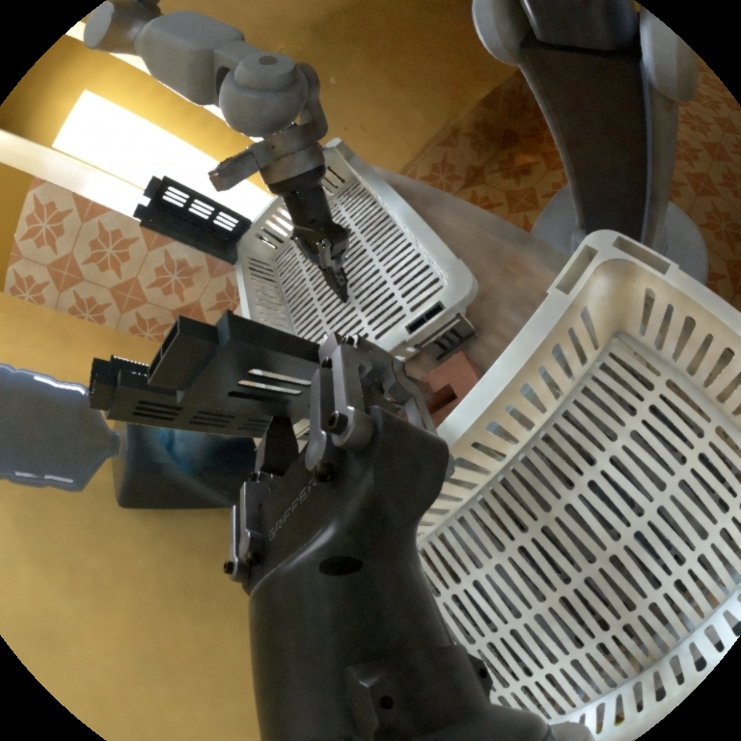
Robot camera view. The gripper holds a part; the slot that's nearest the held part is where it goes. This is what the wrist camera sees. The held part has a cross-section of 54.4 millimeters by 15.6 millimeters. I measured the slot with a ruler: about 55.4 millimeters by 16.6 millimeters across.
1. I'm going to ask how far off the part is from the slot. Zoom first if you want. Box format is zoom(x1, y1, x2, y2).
zoom(190, 240, 490, 540)
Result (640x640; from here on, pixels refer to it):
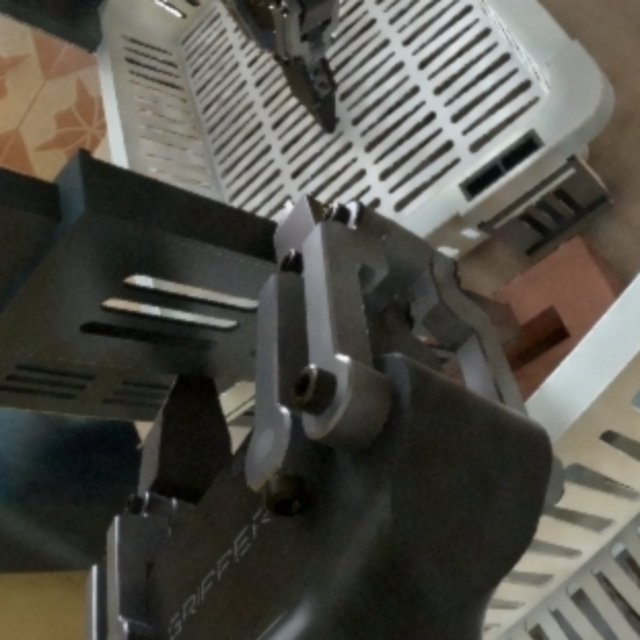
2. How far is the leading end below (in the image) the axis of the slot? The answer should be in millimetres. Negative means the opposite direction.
3.5
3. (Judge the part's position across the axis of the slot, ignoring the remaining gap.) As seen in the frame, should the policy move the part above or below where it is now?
Above
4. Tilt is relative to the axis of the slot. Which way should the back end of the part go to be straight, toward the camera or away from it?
Away from the camera, by 2°.
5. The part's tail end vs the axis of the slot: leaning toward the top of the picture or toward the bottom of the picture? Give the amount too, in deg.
Down, 2°
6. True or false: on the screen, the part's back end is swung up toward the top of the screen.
False
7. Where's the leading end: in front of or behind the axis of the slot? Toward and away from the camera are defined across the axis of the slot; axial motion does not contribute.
Behind
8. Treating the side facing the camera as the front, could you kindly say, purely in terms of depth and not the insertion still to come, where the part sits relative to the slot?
Behind it
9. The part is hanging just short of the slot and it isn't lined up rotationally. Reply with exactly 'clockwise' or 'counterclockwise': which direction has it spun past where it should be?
clockwise
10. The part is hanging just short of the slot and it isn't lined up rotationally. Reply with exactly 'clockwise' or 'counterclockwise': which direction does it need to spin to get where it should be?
counterclockwise
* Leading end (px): [482, 353]
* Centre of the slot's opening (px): [510, 353]
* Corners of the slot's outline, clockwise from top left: [455, 369], [553, 304], [570, 336], [469, 400]
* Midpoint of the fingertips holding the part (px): [239, 281]
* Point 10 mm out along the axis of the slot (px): [501, 350]
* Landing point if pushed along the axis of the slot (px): [486, 354]
